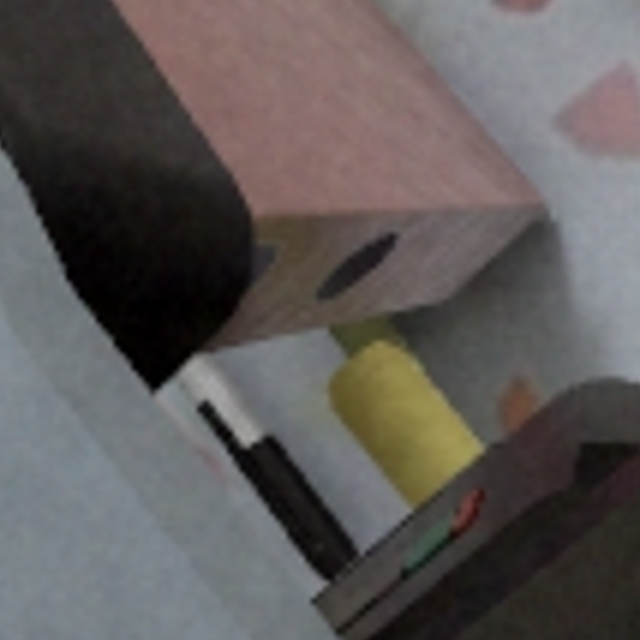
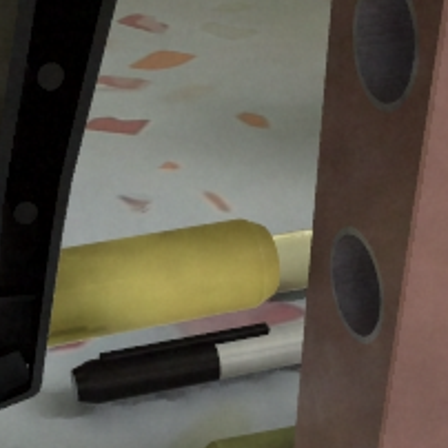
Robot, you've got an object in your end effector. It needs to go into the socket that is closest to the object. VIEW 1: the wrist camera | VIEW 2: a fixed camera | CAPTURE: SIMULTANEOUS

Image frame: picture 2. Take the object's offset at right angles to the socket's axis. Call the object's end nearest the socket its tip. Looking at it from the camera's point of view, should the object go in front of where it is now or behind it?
front
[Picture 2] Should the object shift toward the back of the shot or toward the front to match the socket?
Toward the front
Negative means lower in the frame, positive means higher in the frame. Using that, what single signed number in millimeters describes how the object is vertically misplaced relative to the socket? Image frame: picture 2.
+5.8 mm
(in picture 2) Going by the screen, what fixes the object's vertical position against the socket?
Bring it lower
